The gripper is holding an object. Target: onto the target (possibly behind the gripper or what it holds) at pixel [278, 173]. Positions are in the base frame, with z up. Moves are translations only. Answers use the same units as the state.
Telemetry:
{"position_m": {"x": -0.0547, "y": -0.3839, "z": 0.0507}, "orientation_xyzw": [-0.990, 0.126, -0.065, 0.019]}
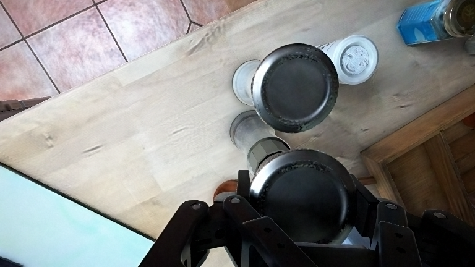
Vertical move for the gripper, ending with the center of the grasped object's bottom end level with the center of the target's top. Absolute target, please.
{"x": -0.0547, "y": -0.3839, "z": 0.0335}
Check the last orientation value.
[-0.990, 0.126, -0.065, 0.019]
